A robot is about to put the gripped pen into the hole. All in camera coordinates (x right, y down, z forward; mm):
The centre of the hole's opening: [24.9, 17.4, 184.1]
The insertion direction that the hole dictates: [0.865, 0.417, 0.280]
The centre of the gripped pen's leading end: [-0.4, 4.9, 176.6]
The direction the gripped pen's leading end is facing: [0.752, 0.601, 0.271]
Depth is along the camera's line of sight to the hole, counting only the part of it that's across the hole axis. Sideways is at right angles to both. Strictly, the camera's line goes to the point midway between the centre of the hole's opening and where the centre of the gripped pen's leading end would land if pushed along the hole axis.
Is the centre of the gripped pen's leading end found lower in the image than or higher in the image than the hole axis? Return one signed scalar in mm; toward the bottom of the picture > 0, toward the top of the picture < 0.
0

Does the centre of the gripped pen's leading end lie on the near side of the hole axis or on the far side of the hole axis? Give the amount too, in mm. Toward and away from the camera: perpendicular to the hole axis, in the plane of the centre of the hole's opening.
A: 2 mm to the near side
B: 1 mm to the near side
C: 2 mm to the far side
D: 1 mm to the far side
D

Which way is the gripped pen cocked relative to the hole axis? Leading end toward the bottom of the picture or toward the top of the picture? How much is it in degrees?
down, 12.4°
